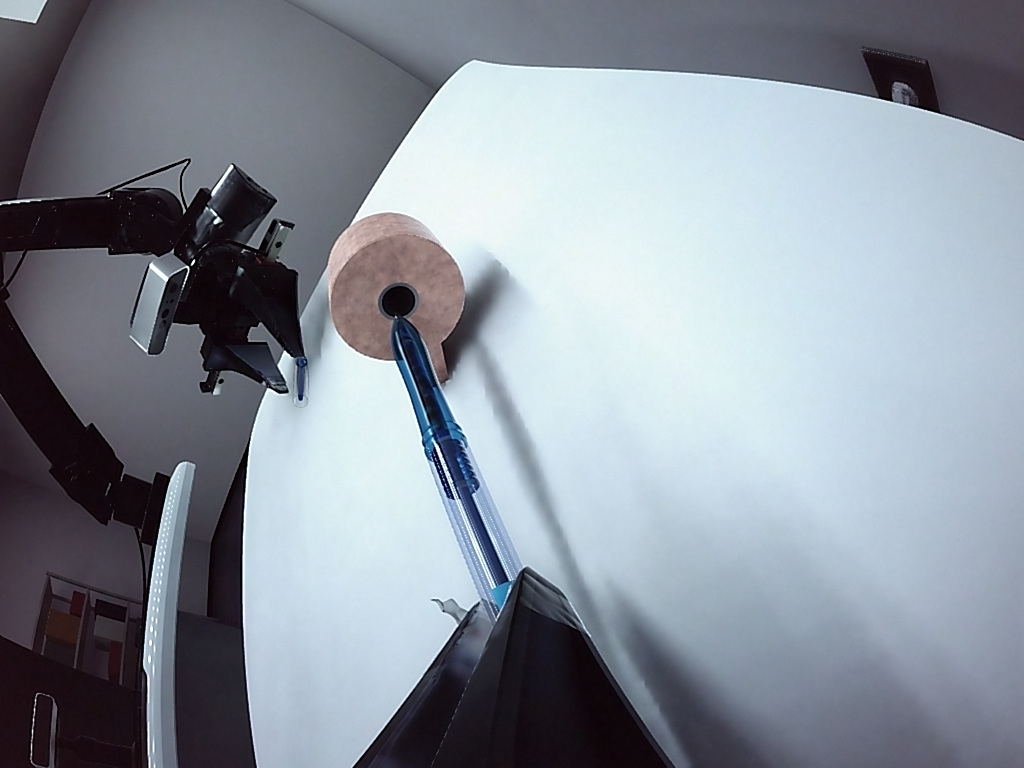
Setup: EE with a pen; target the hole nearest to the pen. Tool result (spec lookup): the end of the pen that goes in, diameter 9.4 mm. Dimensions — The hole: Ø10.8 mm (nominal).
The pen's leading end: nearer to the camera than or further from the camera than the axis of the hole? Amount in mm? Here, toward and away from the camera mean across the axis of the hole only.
1.9 mm further
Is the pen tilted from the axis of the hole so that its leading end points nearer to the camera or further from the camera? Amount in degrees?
10° nearer
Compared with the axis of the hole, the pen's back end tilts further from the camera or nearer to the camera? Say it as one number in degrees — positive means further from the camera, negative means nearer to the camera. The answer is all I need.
10
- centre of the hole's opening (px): (398, 301)
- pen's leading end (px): (395, 311)
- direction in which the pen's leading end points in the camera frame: [-0.38, -0.67, 0.63]
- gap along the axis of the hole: 2.0 mm
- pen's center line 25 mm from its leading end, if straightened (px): (410, 350)
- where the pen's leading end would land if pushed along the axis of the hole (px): (394, 309)
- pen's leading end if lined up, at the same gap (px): (399, 304)
